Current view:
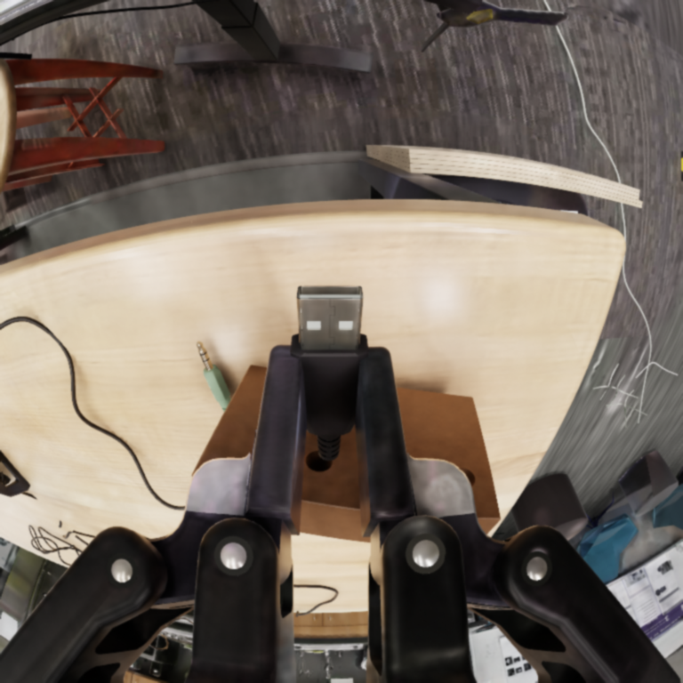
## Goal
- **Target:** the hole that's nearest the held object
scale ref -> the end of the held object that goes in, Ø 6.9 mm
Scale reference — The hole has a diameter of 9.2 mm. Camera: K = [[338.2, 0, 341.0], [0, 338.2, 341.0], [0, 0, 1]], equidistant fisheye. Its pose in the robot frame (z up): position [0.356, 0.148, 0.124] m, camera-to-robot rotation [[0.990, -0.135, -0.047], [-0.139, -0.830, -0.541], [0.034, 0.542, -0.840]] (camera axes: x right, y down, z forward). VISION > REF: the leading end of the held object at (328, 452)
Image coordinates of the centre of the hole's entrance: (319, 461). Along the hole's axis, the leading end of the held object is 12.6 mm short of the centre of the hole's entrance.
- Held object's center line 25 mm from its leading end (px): (328, 402)
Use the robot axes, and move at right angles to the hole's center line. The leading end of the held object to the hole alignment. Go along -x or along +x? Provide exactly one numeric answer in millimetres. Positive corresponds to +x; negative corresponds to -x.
-2.3
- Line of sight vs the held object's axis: 30°
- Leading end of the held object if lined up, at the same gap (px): (321, 437)
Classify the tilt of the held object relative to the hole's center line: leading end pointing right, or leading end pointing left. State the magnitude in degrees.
Right, 3°
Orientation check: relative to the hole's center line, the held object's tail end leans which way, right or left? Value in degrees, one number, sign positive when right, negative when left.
-3
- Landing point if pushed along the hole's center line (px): (326, 475)
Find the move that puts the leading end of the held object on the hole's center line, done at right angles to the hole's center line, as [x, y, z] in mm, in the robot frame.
[-2.3, 0.6, -6.0]
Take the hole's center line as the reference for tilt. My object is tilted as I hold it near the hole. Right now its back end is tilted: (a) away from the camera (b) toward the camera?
b
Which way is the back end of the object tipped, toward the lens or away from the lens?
Toward the lens
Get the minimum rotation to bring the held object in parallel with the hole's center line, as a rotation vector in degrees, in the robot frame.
[-8, 2, -4]
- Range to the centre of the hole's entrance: 11.9 cm
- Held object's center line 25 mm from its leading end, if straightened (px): (335, 391)
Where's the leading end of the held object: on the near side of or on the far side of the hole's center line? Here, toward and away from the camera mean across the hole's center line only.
Near side
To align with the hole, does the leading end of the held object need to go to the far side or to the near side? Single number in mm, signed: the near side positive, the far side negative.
-5.8
